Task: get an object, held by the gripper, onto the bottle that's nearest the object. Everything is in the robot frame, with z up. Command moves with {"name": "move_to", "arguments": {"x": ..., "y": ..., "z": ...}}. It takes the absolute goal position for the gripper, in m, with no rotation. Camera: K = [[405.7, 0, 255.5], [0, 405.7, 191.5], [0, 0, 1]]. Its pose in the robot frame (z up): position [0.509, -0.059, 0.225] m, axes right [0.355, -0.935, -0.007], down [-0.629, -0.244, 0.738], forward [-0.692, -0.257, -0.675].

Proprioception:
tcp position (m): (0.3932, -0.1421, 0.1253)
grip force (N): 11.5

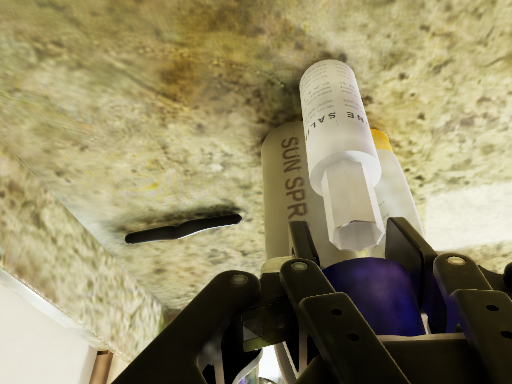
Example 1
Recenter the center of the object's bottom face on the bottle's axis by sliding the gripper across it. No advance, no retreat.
{"name": "move_to", "arguments": {"x": 0.3845, "y": -0.1518, "z": 0.1253}}
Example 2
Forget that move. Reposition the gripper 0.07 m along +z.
{"name": "move_to", "arguments": {"x": 0.3932, "y": -0.1421, "z": 0.1953}}
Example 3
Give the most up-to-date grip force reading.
11.5 N
